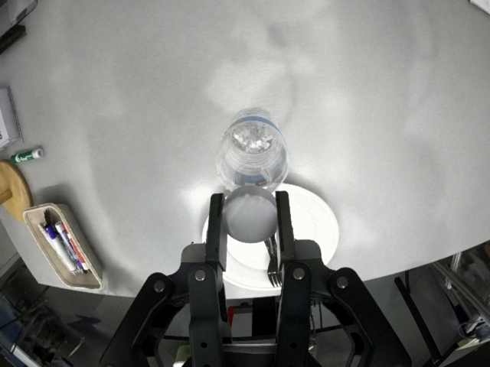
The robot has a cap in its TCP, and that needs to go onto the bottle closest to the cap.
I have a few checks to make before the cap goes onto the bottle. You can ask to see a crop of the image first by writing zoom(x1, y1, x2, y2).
zoom(200, 140, 310, 250)
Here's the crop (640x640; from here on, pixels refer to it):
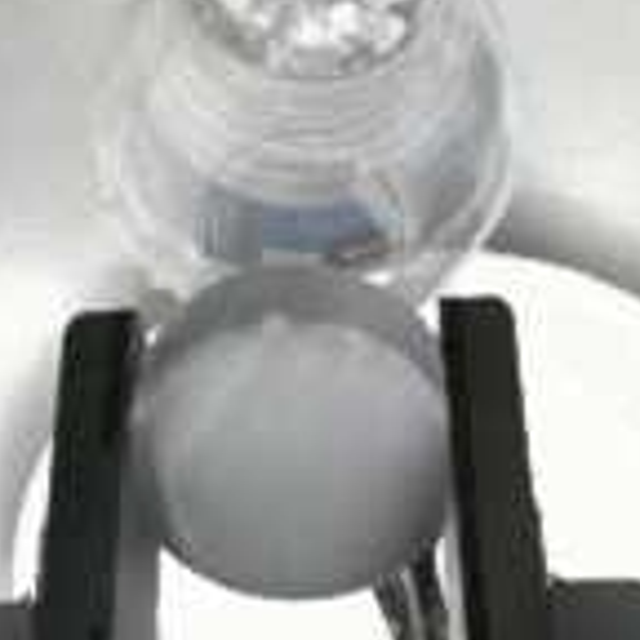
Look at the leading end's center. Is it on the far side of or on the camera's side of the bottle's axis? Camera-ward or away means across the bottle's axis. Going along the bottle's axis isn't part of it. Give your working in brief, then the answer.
Leading end at (296, 402), bottle at (301, 272)
Gap along the axis ≈ 25.5 mm
Pushed straight on, it lands at (300, 285)
Its miss has a component of 12.9 px away from the camera
Scale that way ≈ 8.33 px/mm
Offset = 12.9 / 8.33 = 1.5 mm
So: far side
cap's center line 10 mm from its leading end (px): (293, 461)
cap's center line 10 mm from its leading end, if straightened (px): (294, 460)
